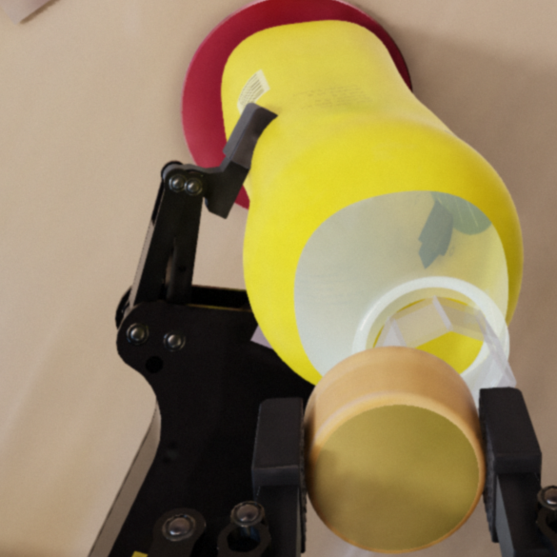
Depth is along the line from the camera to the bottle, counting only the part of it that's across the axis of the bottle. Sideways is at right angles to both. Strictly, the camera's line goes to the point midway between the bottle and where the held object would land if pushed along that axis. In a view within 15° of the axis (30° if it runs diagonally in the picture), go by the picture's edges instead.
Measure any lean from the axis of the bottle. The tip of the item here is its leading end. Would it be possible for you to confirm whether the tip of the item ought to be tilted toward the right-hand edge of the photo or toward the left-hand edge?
It ought to be tilted toward the left-hand edge.

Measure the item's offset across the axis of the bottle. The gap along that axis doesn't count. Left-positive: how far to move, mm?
-12.5 mm
